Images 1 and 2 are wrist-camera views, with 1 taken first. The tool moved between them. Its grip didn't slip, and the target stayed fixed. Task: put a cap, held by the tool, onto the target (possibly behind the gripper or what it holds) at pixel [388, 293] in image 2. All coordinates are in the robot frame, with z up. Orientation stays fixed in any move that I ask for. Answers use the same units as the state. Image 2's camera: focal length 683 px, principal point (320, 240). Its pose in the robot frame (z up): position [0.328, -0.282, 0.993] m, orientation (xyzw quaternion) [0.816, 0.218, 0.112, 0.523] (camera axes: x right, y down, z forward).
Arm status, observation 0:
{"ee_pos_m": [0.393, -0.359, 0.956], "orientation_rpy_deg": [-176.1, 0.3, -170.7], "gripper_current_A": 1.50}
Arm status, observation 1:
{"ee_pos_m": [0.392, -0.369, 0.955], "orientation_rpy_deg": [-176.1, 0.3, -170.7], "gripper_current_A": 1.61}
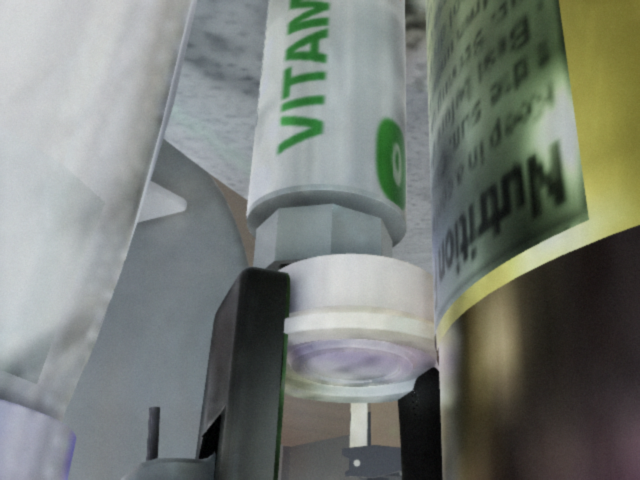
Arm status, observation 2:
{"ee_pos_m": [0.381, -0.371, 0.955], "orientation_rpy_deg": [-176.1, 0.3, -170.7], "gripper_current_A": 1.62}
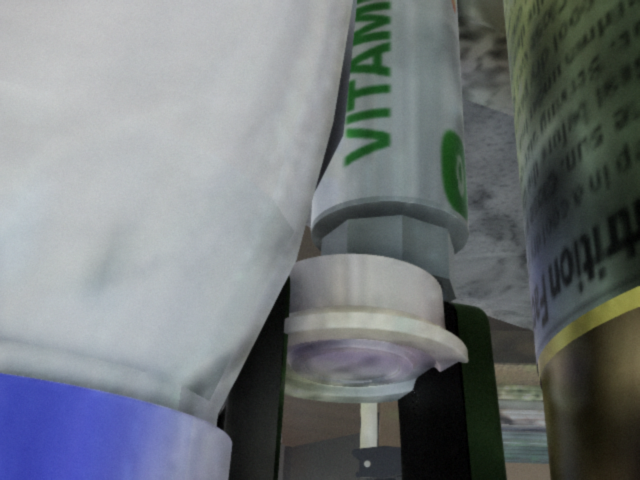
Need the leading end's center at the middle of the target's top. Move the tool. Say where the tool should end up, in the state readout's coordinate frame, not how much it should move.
[0.390, -0.374, 0.952]

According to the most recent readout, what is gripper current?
1.62 A
